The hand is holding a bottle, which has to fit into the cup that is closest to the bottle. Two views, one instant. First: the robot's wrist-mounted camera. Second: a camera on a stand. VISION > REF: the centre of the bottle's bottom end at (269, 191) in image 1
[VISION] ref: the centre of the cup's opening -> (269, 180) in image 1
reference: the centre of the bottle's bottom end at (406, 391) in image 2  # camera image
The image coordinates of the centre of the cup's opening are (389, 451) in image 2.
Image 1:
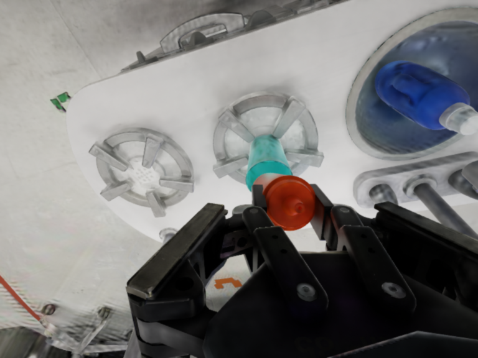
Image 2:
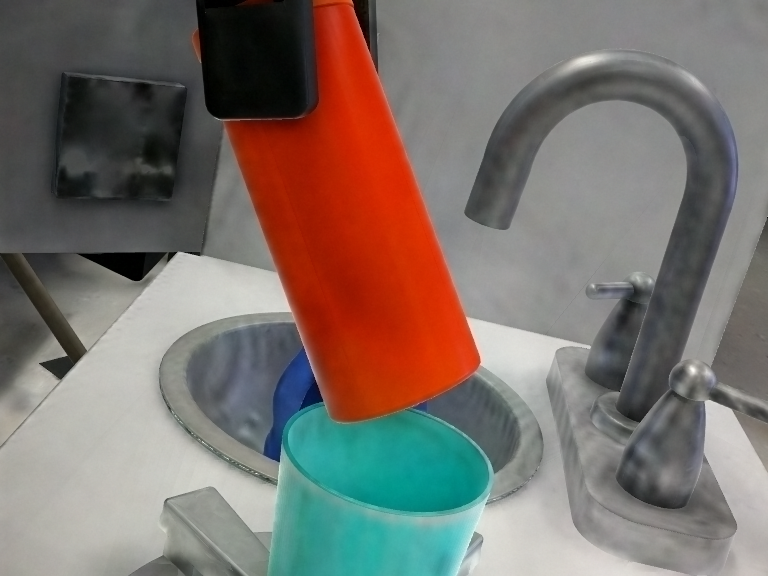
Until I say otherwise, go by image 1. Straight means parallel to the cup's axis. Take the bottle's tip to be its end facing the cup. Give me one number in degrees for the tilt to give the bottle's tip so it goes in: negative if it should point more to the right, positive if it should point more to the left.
-7°
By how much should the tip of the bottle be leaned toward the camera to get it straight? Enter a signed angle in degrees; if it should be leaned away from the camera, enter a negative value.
36°
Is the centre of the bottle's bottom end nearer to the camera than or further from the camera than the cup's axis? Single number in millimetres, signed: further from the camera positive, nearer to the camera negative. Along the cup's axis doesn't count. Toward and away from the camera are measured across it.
0.6
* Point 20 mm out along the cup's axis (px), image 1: (270, 193)
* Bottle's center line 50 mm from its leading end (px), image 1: (278, 195)
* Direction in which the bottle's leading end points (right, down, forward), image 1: [-0.01, -0.02, 1.00]
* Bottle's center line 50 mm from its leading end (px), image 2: (324, 179)
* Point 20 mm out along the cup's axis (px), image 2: (408, 373)
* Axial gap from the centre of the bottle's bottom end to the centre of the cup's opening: 15.7 mm
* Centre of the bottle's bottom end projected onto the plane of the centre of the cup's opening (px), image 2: (391, 452)
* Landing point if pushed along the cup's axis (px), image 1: (268, 181)
